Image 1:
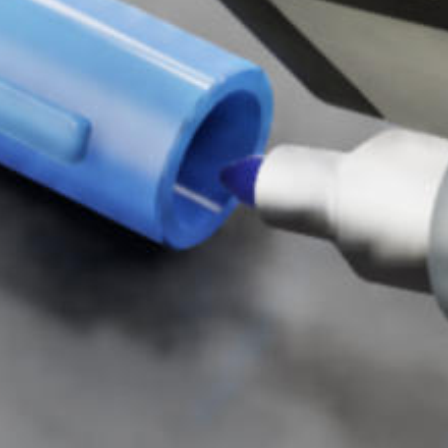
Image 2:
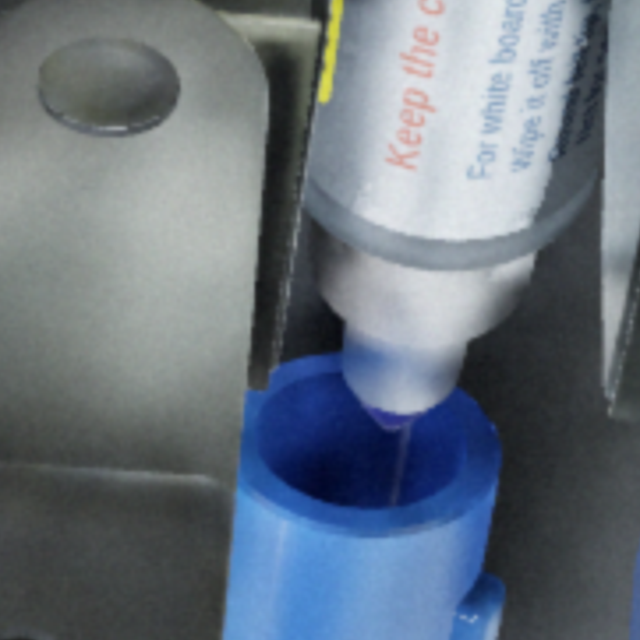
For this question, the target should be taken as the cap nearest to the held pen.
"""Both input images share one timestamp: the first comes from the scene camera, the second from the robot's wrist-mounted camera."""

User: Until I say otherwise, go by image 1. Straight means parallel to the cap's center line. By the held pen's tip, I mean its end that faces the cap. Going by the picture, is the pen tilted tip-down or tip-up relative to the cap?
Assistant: tip-down

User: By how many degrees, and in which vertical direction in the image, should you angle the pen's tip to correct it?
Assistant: 12° up

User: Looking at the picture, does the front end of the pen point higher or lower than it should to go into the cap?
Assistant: lower

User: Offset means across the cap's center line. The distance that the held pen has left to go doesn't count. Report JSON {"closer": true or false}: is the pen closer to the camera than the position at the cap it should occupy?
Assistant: {"closer": true}

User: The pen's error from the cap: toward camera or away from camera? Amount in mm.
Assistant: Toward camera, 1.2 mm.

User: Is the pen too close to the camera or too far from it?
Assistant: Too close

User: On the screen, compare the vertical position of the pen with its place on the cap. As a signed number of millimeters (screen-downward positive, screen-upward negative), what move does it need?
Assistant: -1.1 mm

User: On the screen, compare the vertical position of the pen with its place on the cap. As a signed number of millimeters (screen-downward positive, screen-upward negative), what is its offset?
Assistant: +1.1 mm

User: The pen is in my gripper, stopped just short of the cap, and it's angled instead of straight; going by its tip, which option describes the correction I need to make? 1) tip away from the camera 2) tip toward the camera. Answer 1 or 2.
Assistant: 2
